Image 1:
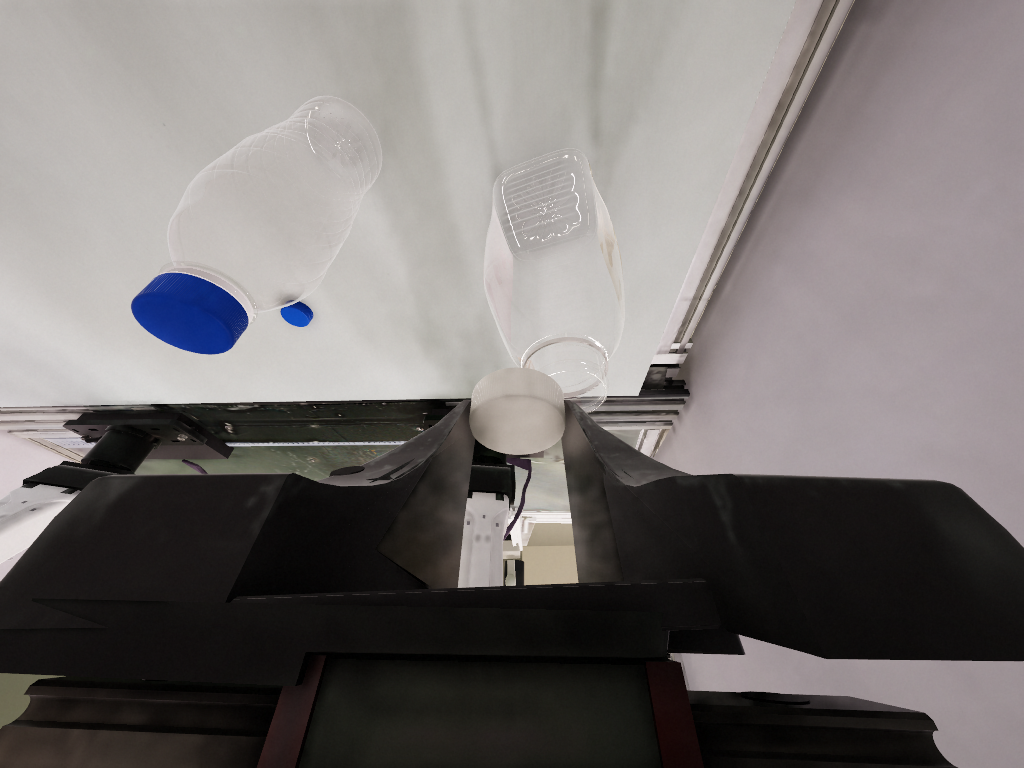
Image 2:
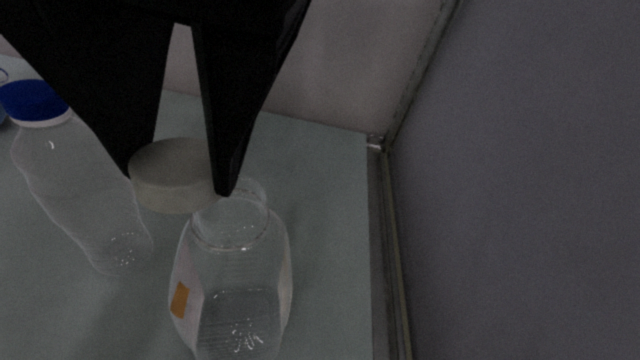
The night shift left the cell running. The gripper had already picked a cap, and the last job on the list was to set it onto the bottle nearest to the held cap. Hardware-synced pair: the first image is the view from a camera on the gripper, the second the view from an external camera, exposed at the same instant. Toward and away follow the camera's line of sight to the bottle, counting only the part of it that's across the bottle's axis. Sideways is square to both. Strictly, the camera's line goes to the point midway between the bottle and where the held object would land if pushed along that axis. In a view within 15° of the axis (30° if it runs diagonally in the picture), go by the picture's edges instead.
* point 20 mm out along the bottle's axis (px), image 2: [227, 169]
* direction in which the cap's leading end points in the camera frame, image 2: [-0.18, 0.77, 0.61]
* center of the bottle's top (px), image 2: [229, 197]
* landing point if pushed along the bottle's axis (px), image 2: [185, 187]
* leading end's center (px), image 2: [184, 184]
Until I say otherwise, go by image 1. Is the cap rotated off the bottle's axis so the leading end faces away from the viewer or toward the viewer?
away
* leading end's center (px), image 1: [517, 401]
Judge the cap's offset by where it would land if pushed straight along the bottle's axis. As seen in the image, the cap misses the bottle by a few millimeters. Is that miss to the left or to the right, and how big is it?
To the left, 23.2 mm
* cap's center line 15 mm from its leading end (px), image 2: [180, 160]
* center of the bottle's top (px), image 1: [567, 396]
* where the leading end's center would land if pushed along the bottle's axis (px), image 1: [517, 396]
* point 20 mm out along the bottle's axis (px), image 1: [571, 433]
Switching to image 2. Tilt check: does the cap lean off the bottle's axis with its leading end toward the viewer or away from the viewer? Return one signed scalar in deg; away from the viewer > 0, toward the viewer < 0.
-5
